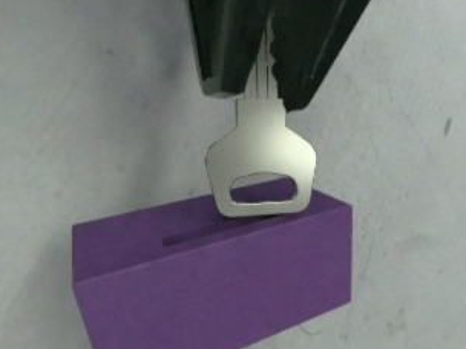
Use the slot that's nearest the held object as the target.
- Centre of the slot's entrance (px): (225, 226)
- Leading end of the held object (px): (264, 214)
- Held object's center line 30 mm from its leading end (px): (259, 77)
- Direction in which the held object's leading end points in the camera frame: [0.03, 0.99, 0.15]
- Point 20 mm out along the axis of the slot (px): (213, 136)
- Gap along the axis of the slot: 1 mm
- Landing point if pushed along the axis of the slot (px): (264, 219)
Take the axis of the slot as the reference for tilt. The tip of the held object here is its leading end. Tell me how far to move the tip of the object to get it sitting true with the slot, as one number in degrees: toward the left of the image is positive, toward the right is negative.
-4°
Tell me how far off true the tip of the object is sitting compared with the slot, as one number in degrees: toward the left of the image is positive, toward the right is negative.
4°
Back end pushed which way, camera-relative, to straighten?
Toward the camera.
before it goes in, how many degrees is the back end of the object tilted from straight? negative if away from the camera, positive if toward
-13°
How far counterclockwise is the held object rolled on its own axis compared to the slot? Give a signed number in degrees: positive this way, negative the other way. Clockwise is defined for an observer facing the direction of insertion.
-12
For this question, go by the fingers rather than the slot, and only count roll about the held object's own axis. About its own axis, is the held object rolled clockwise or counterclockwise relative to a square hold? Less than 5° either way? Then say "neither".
Clockwise
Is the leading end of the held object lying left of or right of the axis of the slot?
Right
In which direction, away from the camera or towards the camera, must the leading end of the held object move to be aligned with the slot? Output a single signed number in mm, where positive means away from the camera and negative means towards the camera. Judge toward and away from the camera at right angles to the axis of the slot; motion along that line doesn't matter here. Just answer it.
-1
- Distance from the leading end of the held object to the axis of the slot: 9 mm
